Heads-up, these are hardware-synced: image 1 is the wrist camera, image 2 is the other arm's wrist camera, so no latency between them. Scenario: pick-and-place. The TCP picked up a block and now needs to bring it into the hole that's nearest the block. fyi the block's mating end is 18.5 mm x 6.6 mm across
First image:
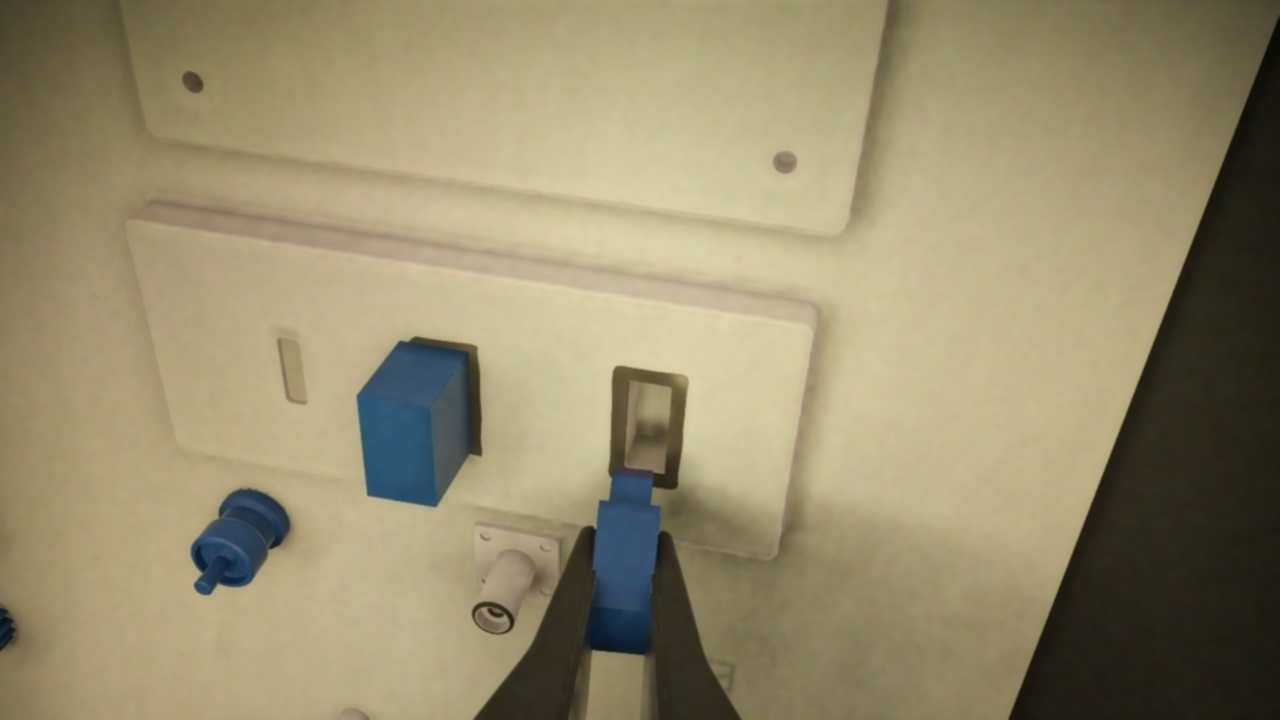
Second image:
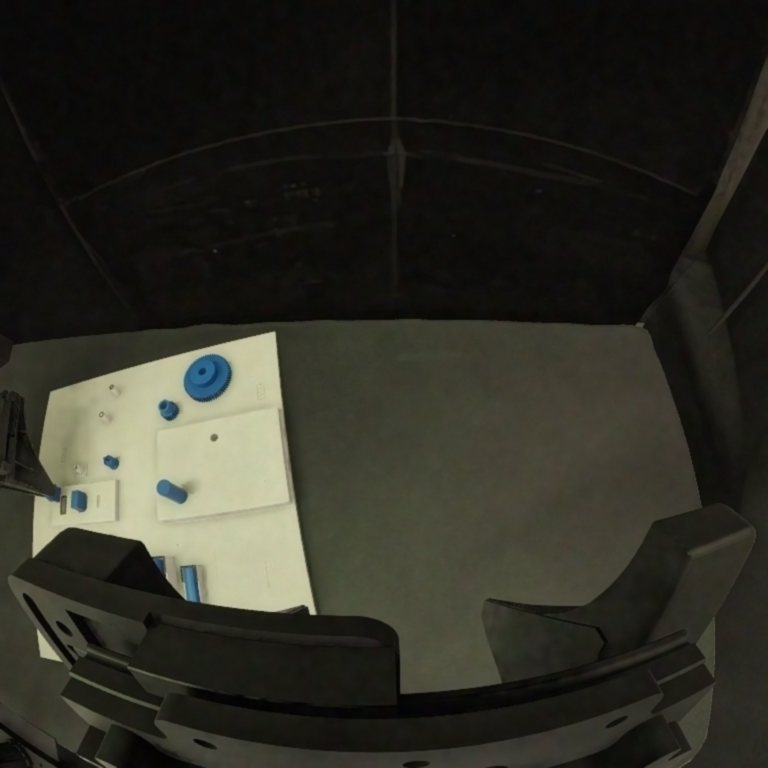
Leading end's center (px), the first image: (629, 509)
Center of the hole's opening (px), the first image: (646, 430)
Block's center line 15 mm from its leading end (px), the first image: (622, 576)
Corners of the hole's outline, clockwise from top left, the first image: (627, 379), (672, 386), (664, 478), (622, 470)
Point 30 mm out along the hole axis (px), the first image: (605, 552)
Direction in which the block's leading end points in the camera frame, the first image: [0.06, -0.58, 0.81]
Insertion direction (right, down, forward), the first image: [0.21, -0.54, 0.82]
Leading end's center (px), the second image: (59, 495)
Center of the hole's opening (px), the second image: (63, 505)
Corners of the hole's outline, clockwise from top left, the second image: (61, 497), (65, 497), (65, 512), (61, 512)
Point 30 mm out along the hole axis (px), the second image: (47, 498)
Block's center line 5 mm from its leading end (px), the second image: (56, 494)
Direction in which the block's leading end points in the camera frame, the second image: [0.17, 0.47, 0.86]
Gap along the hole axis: 9.5 mm
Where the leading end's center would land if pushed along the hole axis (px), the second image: (64, 497)
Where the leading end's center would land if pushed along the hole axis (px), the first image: (640, 474)
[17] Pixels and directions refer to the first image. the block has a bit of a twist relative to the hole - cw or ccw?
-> cw
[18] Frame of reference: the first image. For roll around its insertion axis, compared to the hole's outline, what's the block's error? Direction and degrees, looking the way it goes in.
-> Clockwise 2°
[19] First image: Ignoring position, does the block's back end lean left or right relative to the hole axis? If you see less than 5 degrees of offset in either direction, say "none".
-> Right
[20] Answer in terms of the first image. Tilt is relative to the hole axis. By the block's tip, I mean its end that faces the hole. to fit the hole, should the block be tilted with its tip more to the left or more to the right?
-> right
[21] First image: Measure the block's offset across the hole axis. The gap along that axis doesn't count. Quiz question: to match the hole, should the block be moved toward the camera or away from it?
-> Toward it
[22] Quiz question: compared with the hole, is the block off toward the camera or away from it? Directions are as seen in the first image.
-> Away from it
